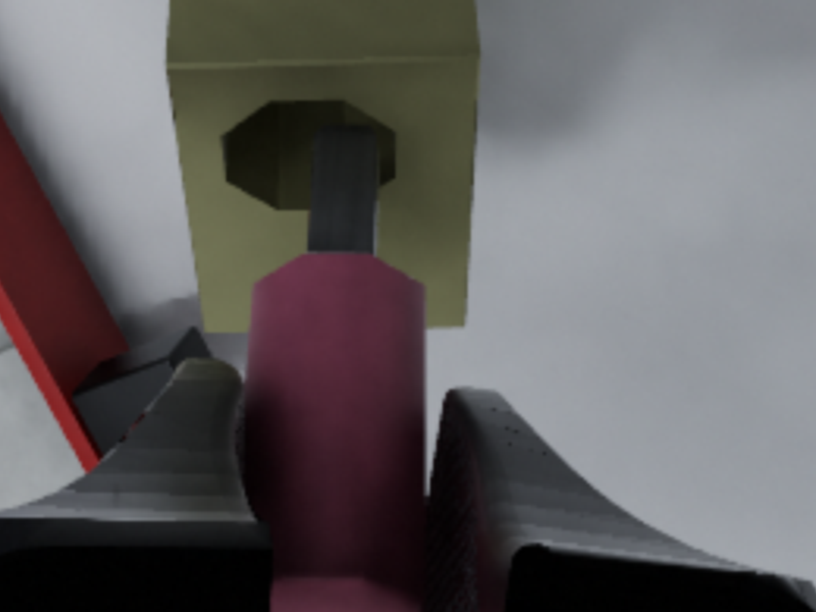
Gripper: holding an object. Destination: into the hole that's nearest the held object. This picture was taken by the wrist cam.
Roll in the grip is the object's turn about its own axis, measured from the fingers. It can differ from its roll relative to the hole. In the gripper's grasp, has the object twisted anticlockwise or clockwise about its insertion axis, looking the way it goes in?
Anticlockwise
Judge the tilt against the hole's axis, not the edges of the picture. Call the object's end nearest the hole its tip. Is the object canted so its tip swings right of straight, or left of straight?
Right
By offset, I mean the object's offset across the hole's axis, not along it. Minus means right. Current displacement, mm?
-4.9 mm
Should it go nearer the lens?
No
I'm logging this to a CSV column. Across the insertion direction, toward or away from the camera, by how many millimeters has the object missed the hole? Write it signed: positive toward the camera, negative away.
4.1
